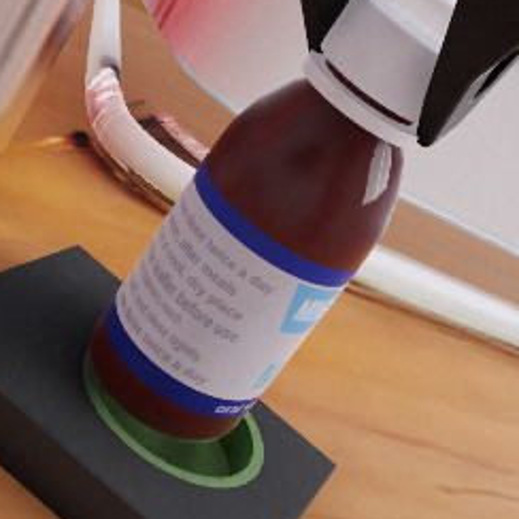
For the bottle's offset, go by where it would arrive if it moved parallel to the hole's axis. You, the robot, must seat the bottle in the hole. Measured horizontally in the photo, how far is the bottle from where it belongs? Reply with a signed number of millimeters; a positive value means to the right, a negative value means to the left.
-7.1 mm
